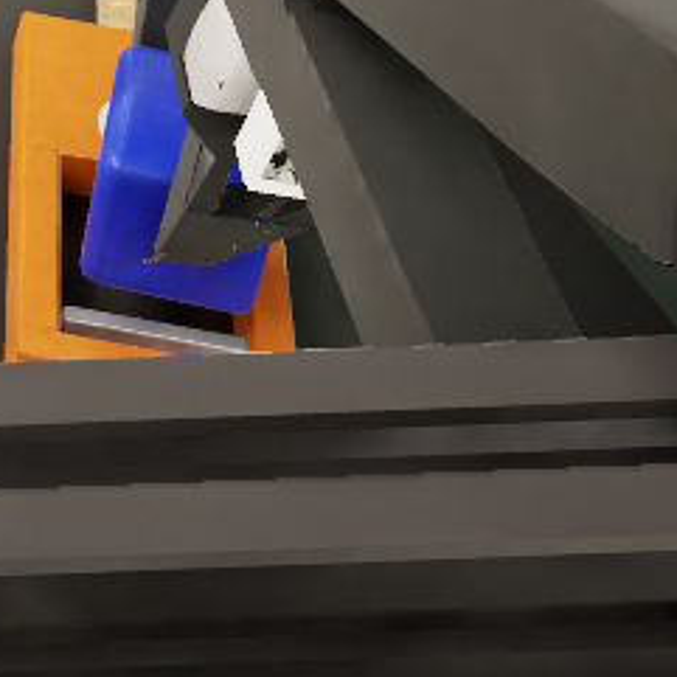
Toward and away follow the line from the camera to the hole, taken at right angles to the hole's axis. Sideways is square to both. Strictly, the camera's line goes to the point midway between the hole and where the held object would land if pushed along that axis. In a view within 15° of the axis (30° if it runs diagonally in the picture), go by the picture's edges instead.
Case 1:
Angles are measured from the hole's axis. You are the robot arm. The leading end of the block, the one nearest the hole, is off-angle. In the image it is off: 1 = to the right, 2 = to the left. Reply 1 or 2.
1
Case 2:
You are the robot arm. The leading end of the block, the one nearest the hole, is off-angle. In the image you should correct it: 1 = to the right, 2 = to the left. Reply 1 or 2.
2
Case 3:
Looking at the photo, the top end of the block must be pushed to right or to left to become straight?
right
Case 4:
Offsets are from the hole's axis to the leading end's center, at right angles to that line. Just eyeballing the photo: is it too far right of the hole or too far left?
It's too far right.
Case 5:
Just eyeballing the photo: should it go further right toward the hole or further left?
It should go further left.
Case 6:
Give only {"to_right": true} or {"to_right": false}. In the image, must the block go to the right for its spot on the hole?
{"to_right": false}
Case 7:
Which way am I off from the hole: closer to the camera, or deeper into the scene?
Deeper into the scene.
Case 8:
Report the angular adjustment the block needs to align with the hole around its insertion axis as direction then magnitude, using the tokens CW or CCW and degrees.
CCW 8.5
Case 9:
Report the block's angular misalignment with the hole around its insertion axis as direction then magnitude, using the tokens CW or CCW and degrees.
CW 8.5
